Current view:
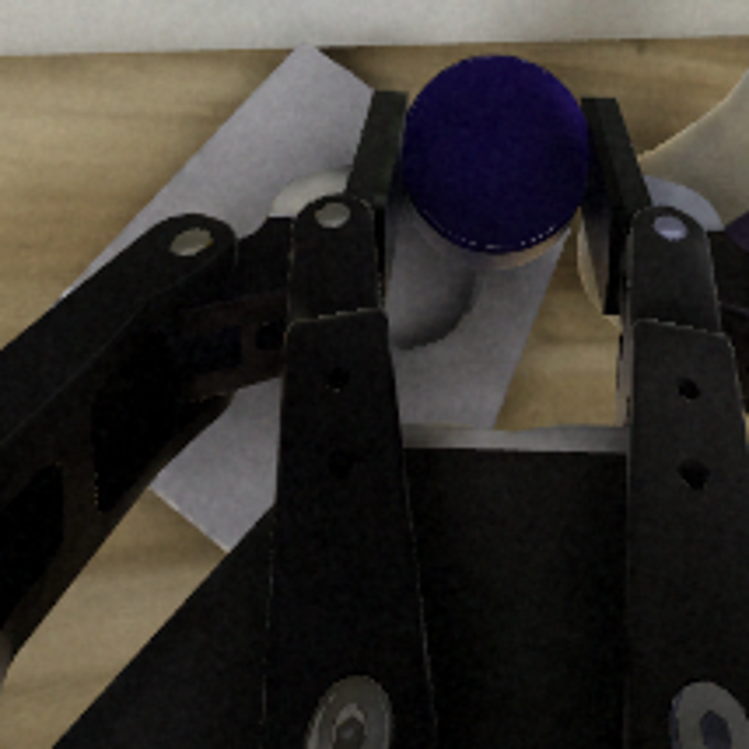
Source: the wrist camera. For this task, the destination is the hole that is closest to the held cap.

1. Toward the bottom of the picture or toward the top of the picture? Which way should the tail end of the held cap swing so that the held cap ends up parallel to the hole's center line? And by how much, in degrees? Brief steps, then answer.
Leading end at [493, 164]
10 mm back along its center line: [495, 149]
If it were straight, that would be at [508, 146]
The difference has a component of 4.8 px toward the bottom of the picture
At about 4.74 px/mm, that's 4.8 / 4.74 = 1.0 mm
Its tail end leans asin(1.0 / 10) = 6° that way, so its leading end points toward the top of the picture
=> 6 degrees up
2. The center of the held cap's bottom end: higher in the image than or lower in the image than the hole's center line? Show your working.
Leading end at [493, 164], hole at [409, 248]
Gap along the axis ≈ 39.2 mm
Pushed straight in, it lands at [442, 224]
Its miss has a component of 27.7 px toward the top of the picture
Scale that way ≈ 4.31 px/mm
Offset = 27.7 / 4.31 = 6.4 mm
=> Higher
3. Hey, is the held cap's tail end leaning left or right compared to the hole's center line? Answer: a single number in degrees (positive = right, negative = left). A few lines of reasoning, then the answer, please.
Leading end at [493, 164]
10 mm back along its center line: [495, 149]
If it were straight, that would be at [508, 146]
The difference has a component of 12.7 px left
At about 4.55 px/mm, that's 12.7 / 4.55 = 2.8 mm
Its tail end leans asin(2.8 / 10) = 16° that way, so its leading end points right
=> -16
